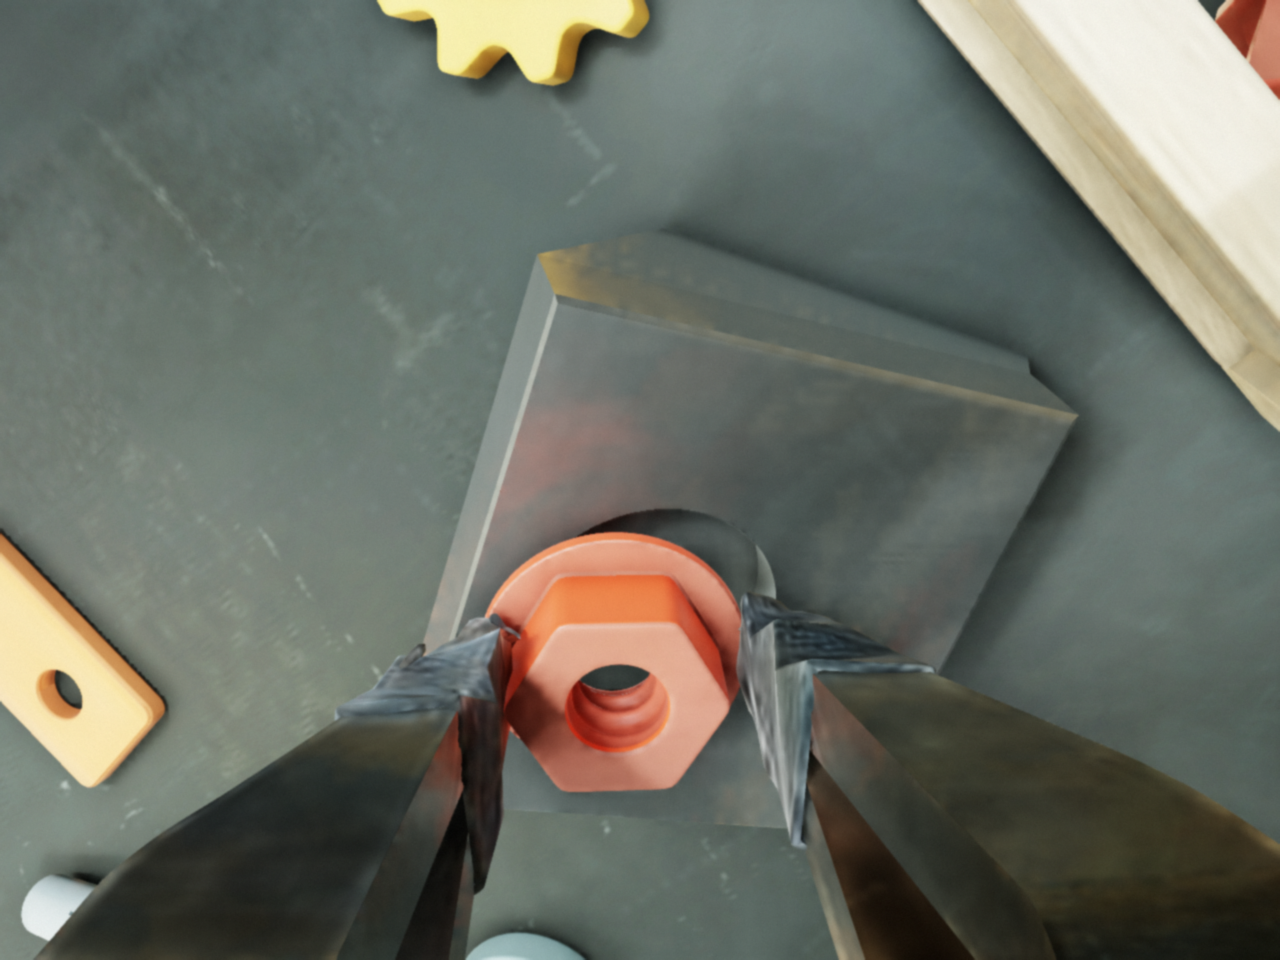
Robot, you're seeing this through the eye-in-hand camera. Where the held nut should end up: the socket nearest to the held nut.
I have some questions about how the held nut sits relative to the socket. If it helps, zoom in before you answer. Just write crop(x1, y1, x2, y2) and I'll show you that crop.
crop(310, 280, 910, 880)
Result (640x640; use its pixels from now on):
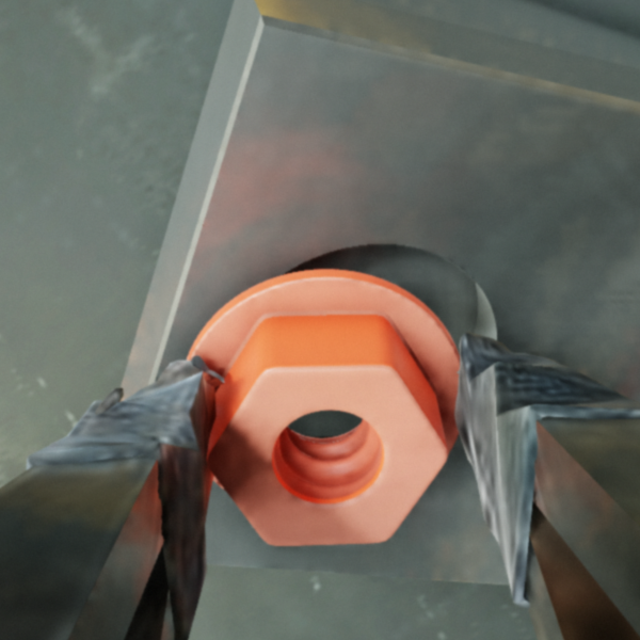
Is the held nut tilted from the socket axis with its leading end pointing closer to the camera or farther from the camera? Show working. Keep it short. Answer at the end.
Leading end at (323, 393)
10 mm back along its center line: (326, 440)
If it were straight, that would be at (341, 447)
The difference has a component of 10.3 px closer to the camera
At about 6.5 px/mm, that's 10.3 / 6.5 = 1.6 mm
Its rear end leans asin(1.6 / 10) = 9° that way, so its leading end points farther from the camera
=> farther
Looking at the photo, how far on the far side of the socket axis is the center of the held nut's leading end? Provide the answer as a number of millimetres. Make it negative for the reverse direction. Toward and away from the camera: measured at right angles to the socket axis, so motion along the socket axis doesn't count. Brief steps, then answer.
Leading end at (323, 393), socket at (360, 365)
Gap along the axis ≈ 10.4 mm
Pushed straight in, it lands at (306, 342)
Its miss has a component of 40.4 px closer to the camera
Scale that way ≈ 6.0 px/mm
Offset = 40.4 / 6.0 = 6.7 mm
=> -6.7
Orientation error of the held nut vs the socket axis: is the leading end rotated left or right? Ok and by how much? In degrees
7° right
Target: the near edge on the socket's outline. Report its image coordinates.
(322, 254)
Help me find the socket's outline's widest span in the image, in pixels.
286
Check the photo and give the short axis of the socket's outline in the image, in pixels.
220
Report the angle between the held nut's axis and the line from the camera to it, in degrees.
32
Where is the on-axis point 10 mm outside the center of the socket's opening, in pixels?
(379, 414)
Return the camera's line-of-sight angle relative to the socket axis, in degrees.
40
